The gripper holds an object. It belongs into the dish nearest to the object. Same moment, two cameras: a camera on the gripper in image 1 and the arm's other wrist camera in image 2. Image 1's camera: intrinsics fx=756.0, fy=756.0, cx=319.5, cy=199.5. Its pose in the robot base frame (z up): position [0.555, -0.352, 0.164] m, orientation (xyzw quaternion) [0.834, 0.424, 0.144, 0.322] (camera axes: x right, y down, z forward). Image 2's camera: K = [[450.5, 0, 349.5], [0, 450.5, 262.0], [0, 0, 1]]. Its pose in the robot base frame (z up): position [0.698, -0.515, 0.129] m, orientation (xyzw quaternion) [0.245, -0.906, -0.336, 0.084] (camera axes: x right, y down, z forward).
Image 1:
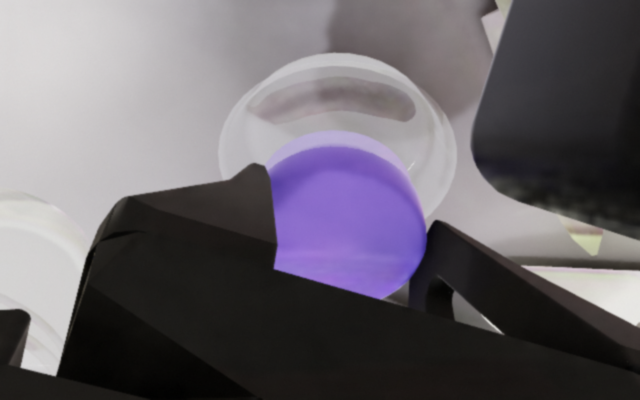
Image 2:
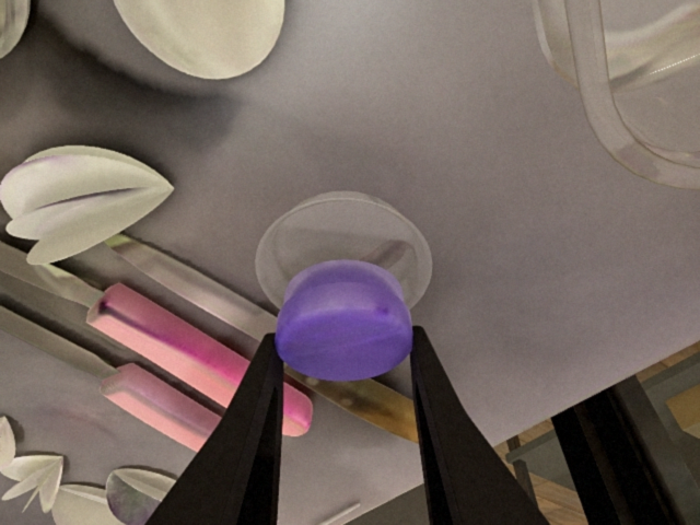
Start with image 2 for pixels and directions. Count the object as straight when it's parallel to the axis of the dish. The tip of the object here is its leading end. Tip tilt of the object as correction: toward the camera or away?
As correction, the tip should be tilted 6.6° away from the camera.
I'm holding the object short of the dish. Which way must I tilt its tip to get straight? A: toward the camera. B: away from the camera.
B
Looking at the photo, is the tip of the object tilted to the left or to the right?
To the left.
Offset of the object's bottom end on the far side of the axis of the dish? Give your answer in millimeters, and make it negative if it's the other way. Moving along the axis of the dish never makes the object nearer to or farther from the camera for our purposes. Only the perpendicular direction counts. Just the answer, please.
-0.3
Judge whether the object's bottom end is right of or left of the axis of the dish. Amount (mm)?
0.3 mm right
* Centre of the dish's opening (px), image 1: (336, 163)
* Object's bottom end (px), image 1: (334, 197)
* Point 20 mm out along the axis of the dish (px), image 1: (335, 216)
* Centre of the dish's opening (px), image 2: (343, 272)
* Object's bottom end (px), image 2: (343, 299)
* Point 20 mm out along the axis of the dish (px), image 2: (342, 315)
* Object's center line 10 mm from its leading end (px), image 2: (344, 325)
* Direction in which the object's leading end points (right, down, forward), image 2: [-0.02, -0.73, 0.68]
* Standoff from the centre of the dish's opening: 13.2 mm
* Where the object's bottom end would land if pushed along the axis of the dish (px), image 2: (344, 271)
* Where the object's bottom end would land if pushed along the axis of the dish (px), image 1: (335, 163)
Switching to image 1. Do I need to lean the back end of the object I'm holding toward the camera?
No.
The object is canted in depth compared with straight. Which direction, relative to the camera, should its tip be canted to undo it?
Toward the camera
